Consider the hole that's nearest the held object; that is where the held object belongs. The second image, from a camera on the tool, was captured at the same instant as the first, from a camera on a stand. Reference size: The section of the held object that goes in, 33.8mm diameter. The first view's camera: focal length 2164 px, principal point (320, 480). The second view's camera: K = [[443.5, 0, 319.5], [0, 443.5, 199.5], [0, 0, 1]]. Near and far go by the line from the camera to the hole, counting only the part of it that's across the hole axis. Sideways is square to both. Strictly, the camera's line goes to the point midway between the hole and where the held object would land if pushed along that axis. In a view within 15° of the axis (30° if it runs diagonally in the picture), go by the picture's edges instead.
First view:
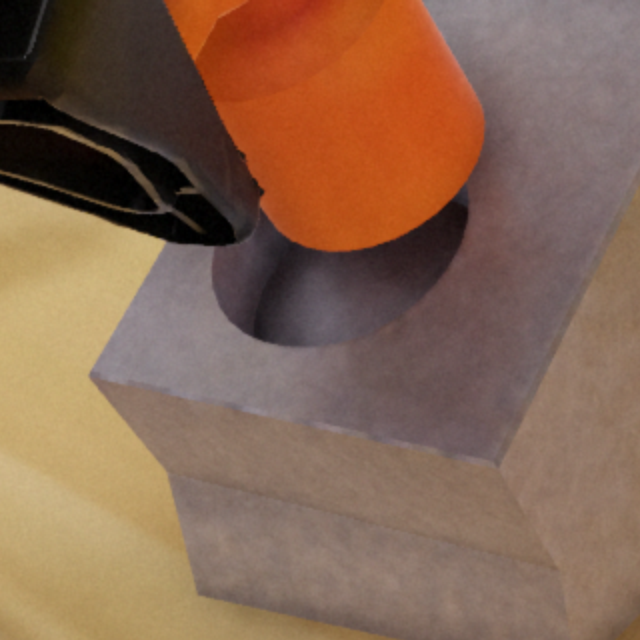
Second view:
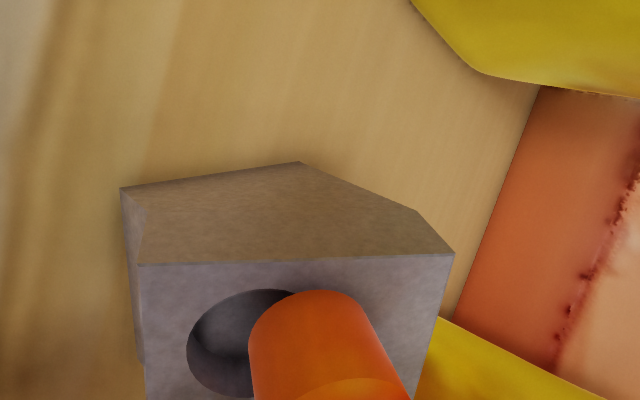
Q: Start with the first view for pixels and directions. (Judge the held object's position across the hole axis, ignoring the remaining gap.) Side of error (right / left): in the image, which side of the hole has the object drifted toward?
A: Right
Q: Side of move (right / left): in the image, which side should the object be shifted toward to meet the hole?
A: Left
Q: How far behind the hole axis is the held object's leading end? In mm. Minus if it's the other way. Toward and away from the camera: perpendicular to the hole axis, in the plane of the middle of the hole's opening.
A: +10
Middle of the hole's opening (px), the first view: (337, 235)
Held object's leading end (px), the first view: (370, 154)
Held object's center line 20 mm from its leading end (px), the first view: (314, 57)
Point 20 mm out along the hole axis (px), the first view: (278, 139)
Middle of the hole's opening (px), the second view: (258, 346)
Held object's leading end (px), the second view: (309, 339)
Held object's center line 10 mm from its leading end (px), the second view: (318, 367)
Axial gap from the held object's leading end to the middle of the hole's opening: 0 mm
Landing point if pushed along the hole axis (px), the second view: (309, 338)
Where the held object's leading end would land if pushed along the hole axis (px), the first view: (371, 156)
